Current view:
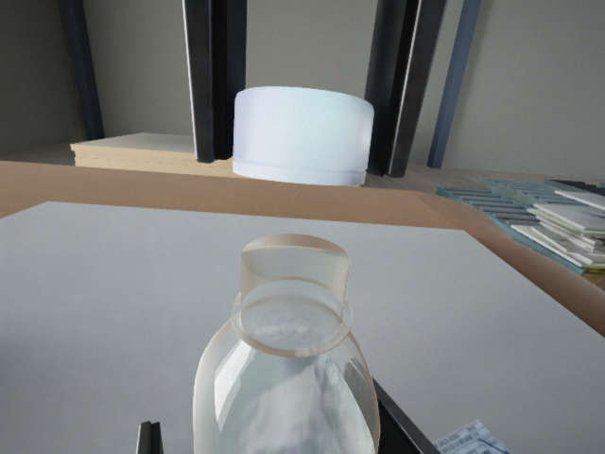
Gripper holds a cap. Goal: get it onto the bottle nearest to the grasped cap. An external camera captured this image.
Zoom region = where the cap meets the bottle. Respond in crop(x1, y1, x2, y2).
crop(180, 80, 450, 350)
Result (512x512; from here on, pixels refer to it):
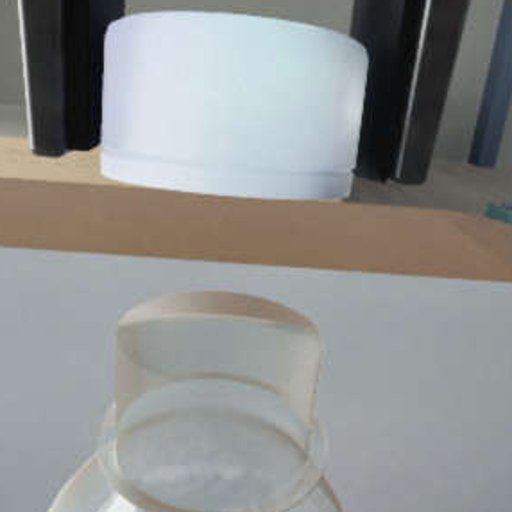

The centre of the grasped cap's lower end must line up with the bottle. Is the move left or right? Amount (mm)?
Right, 1 mm

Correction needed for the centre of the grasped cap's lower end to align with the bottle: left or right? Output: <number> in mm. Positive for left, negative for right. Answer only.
-1

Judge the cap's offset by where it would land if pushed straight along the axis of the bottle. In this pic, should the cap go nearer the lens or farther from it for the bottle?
Nearer

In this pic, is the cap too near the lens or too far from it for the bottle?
Too far

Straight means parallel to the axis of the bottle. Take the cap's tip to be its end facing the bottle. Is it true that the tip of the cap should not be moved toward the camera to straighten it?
Yes

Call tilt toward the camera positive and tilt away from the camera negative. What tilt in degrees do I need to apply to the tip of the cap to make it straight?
-7°
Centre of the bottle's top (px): x=220, y=331
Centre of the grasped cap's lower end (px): x=226, y=181
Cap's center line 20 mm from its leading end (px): x=238, y=41
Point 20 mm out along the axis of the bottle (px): x=229, y=210
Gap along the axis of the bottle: 23 mm
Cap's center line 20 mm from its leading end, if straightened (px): x=236, y=39
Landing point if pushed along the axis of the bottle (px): x=216, y=318
